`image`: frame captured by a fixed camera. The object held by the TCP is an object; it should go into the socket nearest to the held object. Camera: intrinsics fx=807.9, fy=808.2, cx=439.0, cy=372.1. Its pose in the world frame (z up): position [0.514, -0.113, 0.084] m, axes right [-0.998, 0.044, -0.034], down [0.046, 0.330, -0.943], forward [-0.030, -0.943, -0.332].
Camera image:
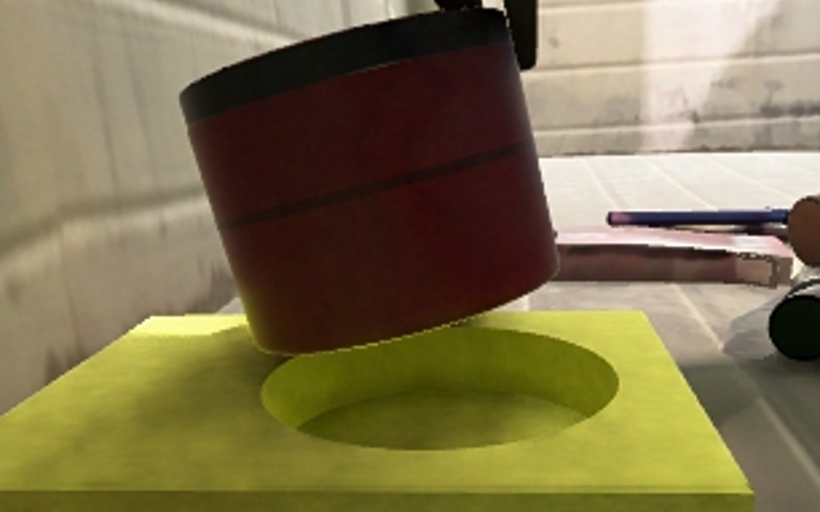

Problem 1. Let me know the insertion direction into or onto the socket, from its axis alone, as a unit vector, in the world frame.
[0.00, 0.00, -1.00]

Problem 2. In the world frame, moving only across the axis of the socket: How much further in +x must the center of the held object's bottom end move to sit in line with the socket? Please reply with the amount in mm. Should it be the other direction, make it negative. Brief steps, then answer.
Move right ≈ 5.7 mm, along [-1.00, 0.01, 0.00]
Move away from the camera ≈ -19.4 mm, along [-0.01, -1.00, 0.00]
x: 5.7 × -1.0 + -19.4 × -0.01 = -5.5 mm
So: -5.5

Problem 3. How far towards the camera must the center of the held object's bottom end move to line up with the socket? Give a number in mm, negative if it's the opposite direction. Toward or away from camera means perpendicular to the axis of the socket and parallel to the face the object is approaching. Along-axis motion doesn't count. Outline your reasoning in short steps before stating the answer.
Leading end at (408, 305), socket at (439, 376)
Gap along the axis ≈ 9.4 mm
Pushed straight in, it lands at (410, 347)
Its miss has a component of 30.1 px away from the camera
Scale that way ≈ 1.55 px/mm
Offset = 30.1 / 1.55 = 19.4 mm
So: 19.4

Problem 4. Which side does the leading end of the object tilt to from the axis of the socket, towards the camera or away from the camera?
Towards

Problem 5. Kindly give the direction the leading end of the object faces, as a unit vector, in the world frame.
[-0.21, 0.08, -0.98]

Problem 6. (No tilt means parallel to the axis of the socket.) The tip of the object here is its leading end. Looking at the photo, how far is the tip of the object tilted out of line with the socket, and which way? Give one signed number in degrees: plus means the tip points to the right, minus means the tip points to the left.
12°

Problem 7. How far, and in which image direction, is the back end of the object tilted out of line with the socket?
12° to the left

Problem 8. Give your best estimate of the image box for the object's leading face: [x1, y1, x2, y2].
[256, 262, 560, 357]

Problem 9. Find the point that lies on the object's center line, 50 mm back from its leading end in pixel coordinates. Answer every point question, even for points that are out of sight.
(343, 62)

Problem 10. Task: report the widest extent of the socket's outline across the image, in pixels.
358 px

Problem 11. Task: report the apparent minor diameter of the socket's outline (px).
123 px

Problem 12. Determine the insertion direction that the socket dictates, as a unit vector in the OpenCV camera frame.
[0.03, 0.94, 0.33]

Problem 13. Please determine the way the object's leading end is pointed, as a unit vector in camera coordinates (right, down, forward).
[0.24, 0.94, 0.26]

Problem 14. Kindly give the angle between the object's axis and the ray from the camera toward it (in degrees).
80°

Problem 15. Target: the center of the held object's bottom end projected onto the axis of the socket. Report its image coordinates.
(437, 329)
